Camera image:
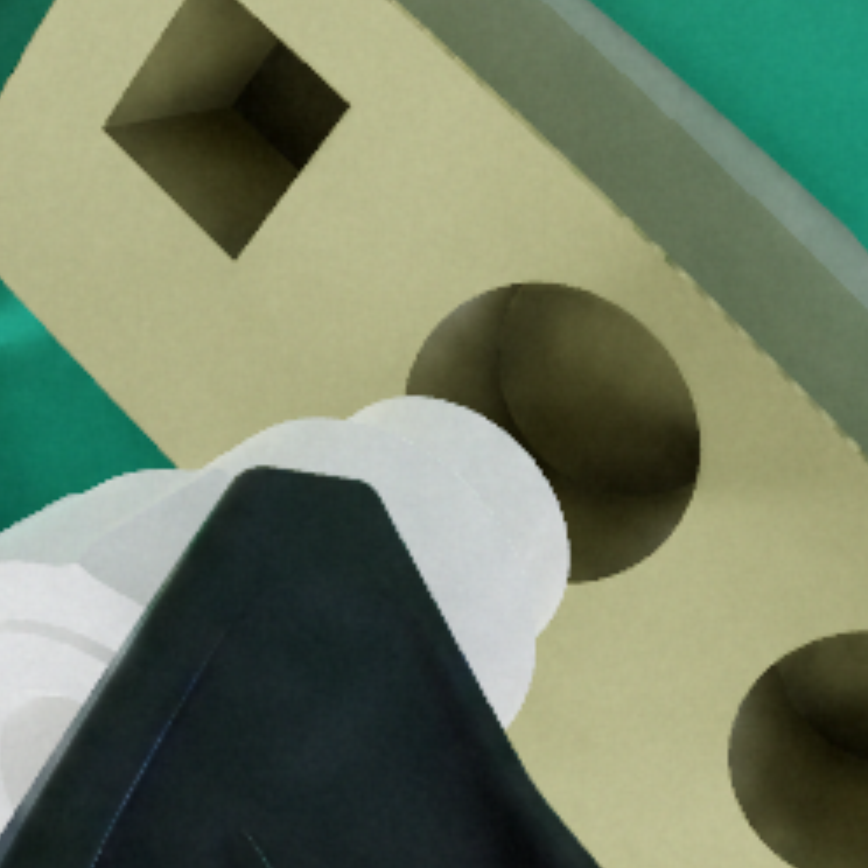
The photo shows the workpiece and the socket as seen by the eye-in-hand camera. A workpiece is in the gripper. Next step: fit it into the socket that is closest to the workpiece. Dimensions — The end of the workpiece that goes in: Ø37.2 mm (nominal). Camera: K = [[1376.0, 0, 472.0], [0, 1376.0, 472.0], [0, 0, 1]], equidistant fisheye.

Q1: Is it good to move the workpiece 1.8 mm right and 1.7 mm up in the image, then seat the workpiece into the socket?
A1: No. Tilt the workpiece's rear end 5° right and 5° up in the image, pivoting on its leading end. Then make that move, and slide it straight in.
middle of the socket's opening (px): (546, 437)
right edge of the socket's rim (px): (700, 457)
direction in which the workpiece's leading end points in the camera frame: [0.45, -0.37, 0.81]
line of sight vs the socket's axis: 26°
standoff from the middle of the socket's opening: 28.5 mm
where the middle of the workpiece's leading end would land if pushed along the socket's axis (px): (532, 448)
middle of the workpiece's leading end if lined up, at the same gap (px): (456, 516)
